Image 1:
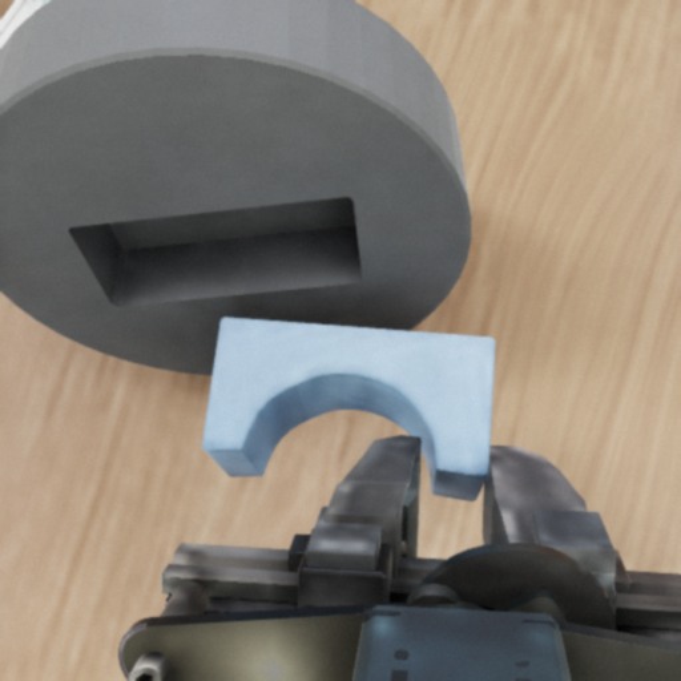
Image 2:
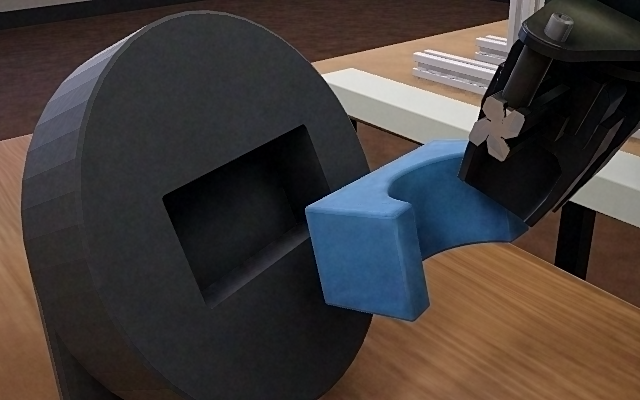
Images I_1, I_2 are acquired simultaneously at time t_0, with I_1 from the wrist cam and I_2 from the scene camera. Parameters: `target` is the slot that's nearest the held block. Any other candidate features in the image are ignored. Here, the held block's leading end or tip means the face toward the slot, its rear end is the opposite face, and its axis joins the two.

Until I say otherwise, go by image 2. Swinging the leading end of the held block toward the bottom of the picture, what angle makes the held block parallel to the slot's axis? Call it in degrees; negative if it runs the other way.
12
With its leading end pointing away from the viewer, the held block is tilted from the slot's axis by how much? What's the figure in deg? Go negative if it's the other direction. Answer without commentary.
8
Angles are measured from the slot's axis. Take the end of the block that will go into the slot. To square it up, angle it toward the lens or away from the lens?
Toward the lens
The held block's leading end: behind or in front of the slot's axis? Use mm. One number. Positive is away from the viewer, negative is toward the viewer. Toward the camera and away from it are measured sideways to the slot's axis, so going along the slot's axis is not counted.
33
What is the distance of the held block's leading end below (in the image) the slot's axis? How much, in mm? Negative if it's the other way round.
11
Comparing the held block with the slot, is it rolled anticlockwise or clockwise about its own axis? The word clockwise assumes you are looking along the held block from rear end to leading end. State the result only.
clockwise
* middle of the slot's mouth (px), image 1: (222, 256)
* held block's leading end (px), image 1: (358, 348)
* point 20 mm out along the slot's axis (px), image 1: (217, 328)
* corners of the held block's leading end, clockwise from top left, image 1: (215, 314), (496, 336), (489, 379), (244, 359)
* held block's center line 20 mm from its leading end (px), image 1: (347, 429)
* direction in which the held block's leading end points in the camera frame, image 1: [0.13, -0.93, 0.36]
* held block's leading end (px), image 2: (382, 215)
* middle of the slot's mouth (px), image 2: (261, 207)
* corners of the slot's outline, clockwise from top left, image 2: (157, 198), (304, 123), (341, 213), (209, 311)
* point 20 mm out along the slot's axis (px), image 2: (314, 193)
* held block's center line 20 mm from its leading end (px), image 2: (436, 219)
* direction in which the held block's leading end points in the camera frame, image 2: [-0.70, -0.03, 0.72]
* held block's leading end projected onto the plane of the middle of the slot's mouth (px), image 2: (339, 225)
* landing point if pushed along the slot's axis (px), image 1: (355, 290)
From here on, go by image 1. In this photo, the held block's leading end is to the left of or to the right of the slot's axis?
right
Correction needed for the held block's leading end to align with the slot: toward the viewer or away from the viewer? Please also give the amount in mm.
13 mm toward
